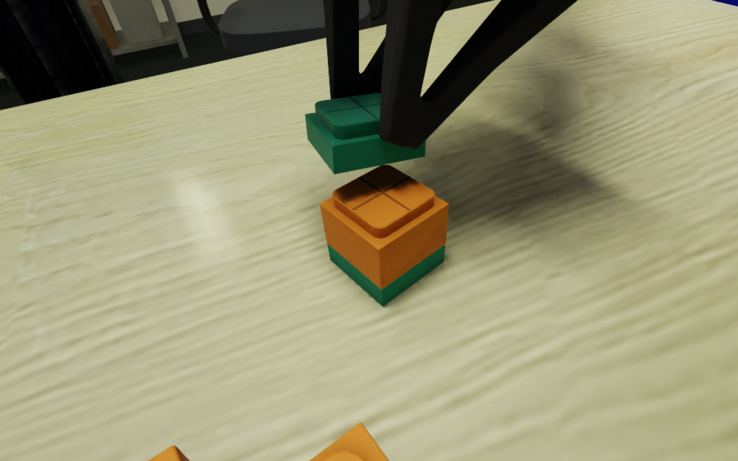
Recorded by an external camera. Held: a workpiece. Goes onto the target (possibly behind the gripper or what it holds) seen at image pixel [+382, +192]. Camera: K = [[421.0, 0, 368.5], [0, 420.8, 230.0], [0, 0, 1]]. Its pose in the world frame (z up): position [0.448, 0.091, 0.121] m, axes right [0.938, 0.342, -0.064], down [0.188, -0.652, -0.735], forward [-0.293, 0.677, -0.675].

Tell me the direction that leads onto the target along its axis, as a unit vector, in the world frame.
[0.00, 0.00, -1.00]
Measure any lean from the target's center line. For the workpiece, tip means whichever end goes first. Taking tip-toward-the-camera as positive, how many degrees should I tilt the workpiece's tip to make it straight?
-8 degrees
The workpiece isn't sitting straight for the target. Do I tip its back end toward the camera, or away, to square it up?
Toward
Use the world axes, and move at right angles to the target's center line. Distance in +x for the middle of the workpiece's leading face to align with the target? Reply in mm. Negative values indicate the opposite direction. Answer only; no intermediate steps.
10.6
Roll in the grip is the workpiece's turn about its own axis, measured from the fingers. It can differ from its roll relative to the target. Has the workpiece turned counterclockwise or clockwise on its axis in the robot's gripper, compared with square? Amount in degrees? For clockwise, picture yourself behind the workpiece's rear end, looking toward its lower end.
clockwise, 8°
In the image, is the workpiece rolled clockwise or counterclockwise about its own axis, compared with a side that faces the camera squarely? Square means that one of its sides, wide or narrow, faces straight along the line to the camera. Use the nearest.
counterclockwise
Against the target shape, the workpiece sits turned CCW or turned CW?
CW
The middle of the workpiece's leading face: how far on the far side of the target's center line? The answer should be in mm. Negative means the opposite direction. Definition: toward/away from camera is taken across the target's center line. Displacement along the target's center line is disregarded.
14.6
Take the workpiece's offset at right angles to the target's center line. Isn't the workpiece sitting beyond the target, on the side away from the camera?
Yes
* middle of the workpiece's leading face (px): (363, 147)
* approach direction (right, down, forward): [0.06, 0.73, 0.68]
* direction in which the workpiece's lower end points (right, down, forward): [0.02, 0.83, 0.56]
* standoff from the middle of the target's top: 9.0 mm
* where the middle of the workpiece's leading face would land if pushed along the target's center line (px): (365, 169)
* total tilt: 9°
